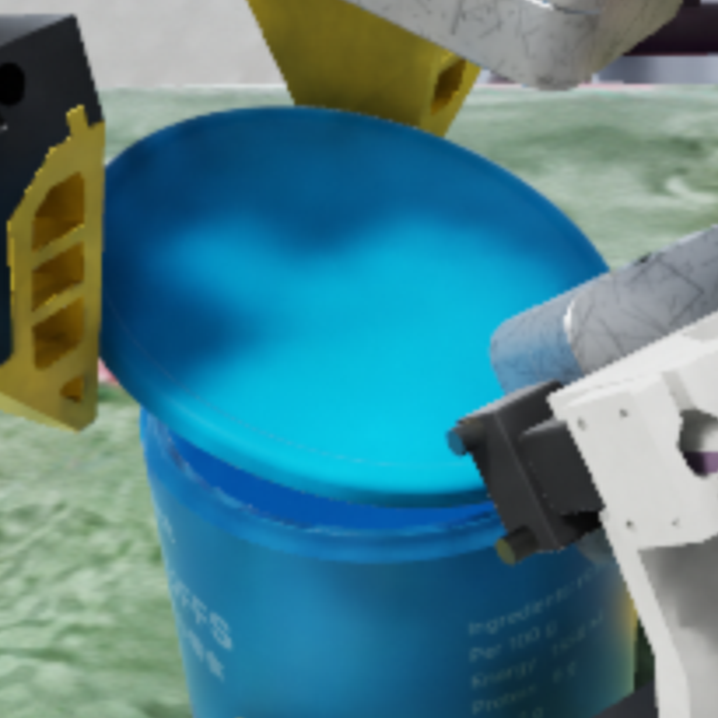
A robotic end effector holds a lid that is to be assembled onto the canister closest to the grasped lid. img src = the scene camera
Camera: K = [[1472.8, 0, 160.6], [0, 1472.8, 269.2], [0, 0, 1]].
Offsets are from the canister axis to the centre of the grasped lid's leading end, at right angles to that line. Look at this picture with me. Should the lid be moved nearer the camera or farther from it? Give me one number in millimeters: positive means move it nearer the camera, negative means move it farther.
-11.0 mm
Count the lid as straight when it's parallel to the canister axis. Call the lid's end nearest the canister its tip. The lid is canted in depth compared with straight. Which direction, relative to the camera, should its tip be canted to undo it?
Toward the camera
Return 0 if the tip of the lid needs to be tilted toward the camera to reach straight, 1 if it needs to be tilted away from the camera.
0
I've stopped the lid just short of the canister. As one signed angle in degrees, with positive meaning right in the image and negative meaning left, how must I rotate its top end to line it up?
-17°
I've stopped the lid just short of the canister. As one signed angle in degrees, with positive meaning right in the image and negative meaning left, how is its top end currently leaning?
17°
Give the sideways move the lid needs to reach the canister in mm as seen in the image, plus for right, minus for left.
+4.8 mm
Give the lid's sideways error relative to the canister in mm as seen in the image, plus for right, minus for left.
-4.8 mm
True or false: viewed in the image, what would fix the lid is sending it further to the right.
True
